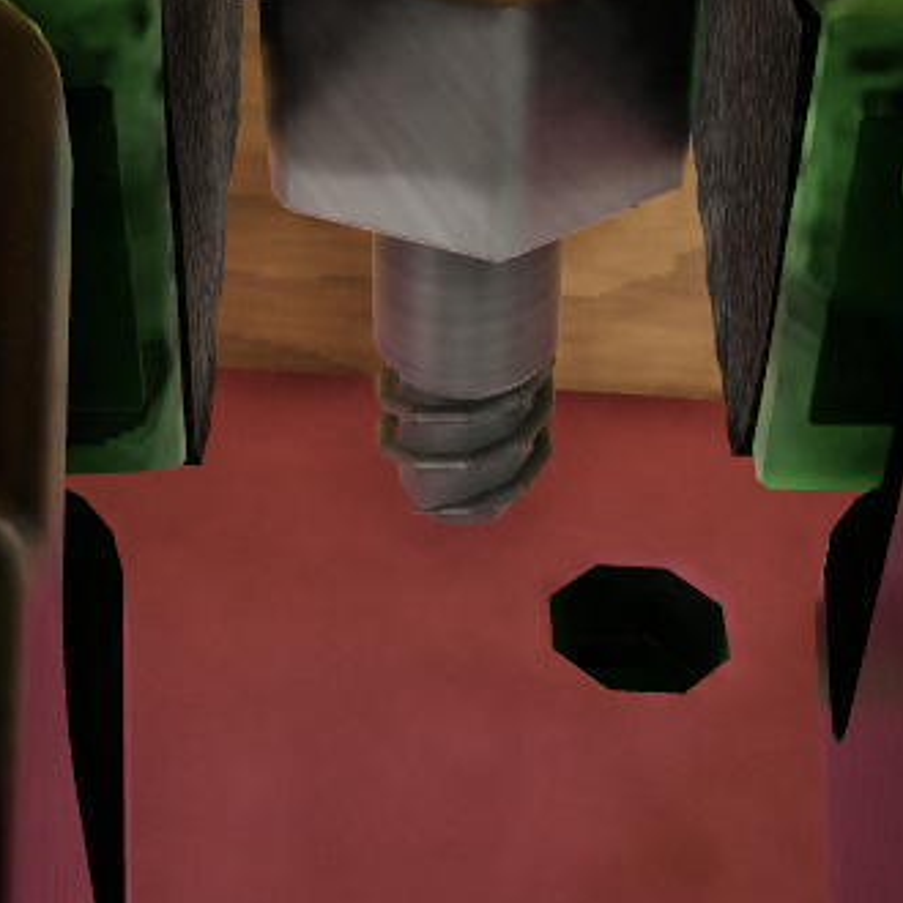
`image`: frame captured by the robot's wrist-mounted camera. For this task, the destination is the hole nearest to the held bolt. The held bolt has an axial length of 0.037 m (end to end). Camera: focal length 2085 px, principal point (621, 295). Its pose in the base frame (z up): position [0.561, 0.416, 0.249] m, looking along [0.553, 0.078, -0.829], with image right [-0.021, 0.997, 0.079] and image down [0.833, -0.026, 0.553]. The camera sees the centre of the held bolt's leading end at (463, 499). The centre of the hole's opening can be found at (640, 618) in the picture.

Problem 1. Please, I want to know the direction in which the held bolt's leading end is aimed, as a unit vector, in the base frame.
[1.00, -0.04, -0.02]
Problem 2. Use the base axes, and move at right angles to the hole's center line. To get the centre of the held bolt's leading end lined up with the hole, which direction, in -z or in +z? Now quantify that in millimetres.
-z, 6.9 mm
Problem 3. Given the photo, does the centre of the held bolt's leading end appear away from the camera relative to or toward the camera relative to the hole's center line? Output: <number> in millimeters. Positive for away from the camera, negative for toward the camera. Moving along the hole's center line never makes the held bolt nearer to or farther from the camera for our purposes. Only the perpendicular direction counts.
-8.9
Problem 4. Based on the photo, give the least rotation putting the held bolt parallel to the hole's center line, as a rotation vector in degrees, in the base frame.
[0, 0, -5]
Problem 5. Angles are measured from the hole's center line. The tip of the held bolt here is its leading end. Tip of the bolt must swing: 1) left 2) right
1
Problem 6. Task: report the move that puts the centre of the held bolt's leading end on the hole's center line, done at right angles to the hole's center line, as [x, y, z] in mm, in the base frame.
[1.3, 12.9, -6.9]
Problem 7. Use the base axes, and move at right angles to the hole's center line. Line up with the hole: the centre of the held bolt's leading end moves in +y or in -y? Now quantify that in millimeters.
+y, 12.9 mm
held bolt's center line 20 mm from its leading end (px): (469, 198)
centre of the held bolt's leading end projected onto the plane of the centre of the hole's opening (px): (438, 688)
